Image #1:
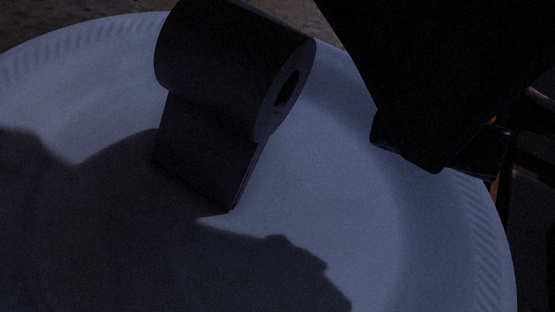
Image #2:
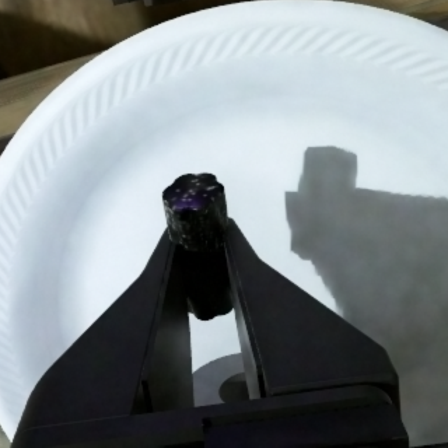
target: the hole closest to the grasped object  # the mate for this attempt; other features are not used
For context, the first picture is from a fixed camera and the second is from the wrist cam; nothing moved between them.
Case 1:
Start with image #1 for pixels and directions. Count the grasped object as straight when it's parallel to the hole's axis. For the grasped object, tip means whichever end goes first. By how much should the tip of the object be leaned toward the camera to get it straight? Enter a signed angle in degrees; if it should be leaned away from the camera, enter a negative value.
13°
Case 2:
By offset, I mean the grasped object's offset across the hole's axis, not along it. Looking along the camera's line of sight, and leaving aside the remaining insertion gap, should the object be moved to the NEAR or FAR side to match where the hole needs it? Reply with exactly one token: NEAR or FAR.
NEAR
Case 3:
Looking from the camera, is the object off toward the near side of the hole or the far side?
Far side
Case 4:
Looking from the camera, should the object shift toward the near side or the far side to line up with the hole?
Near side
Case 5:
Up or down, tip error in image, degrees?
Down 13°
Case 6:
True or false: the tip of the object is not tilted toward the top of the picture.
True
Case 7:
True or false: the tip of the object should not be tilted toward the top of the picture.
False
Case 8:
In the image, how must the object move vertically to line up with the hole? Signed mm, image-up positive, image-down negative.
-6.3 mm
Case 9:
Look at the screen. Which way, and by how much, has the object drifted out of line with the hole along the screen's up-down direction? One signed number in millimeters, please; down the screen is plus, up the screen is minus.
-6.3 mm
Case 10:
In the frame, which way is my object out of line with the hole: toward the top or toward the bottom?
top
